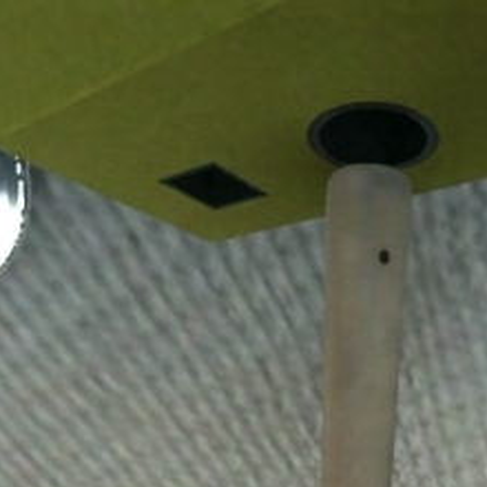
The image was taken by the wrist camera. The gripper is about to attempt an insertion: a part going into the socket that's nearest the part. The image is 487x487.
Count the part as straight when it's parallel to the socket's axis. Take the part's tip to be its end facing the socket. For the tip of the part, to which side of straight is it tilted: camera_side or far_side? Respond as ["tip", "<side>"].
["tip", "camera_side"]
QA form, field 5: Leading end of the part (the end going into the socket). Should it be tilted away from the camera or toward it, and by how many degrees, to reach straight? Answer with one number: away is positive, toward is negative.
6.2°
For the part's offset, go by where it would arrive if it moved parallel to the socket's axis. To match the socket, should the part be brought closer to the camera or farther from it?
Closer
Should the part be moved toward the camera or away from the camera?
toward the camera
